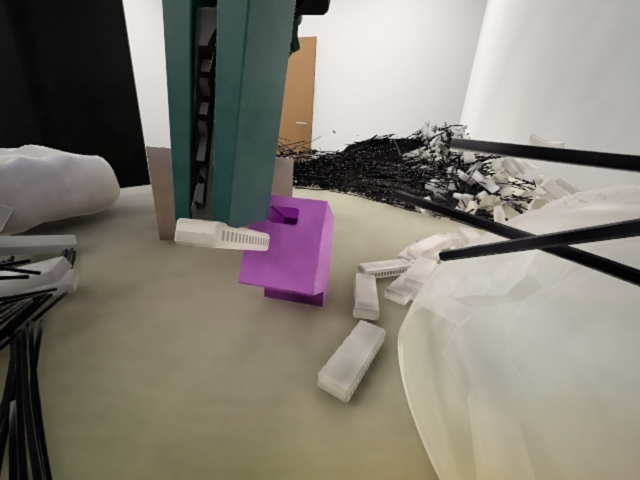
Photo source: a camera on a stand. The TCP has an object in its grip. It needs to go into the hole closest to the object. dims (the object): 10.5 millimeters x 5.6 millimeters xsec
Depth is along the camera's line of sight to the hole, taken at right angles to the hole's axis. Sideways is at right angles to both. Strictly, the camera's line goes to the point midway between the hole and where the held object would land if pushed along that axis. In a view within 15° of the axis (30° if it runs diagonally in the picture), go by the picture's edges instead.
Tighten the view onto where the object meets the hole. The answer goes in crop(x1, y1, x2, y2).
crop(180, 190, 320, 330)
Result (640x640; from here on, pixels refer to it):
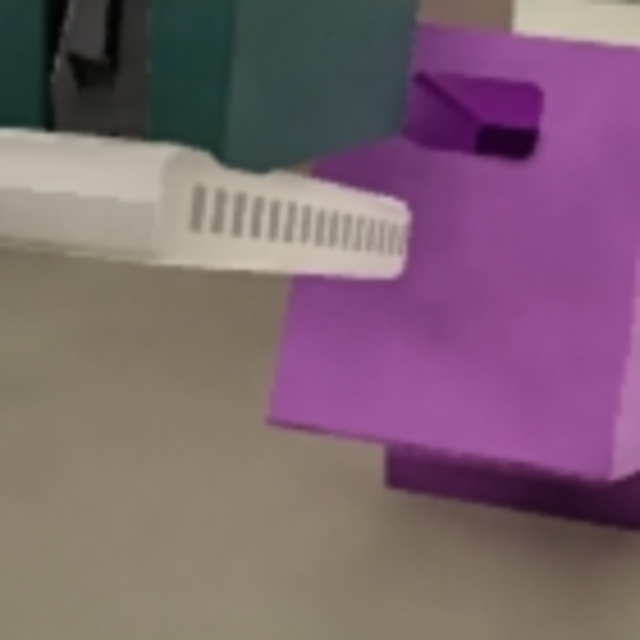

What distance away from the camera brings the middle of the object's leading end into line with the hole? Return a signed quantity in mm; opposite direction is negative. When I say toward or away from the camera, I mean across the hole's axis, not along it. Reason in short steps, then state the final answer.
Leading end at (342, 234), hole at (472, 114)
Gap along the axis ≈ 7.7 mm
Pushed straight in, it lands at (379, 247)
Its miss has a component of 15.5 px away from the camera
Scale that way ≈ 12.04 px/mm
Offset = 15.5 / 12.04 = 1.3 mm
Final answer: -1.3

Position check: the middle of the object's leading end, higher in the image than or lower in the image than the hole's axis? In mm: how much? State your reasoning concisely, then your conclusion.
Leading end at (342, 234), hole at (472, 114)
Gap along the axis ≈ 7.7 mm
Pushed straight in, it lands at (379, 247)
Its miss has a component of 160.6 px down in the image
Scale that way ≈ 12.72 px/mm
Offset = 160.6 / 12.72 = 12.6 mm
Final answer: 12.6 mm lower

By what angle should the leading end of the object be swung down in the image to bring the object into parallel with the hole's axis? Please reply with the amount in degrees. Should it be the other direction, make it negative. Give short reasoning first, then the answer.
Leading end at (342, 234)
30 mm back along its center line: (99, 197)
If it were straight, that would be at (102, 152)
The difference has a component of 41.0 px down in the image
At about 20.91 px/mm, that's 41.0 / 20.91 = 2.0 mm
Its rear end leans asin(2.0 / 30) = 4° that way, so its leading end points up in the image
Final answer: 4
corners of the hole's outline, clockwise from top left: (412, 69), (546, 84), (533, 161), (398, 145)
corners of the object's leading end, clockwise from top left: (278, 189), (415, 203), (406, 280), (269, 265)
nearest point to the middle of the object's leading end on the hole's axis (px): (442, 90)
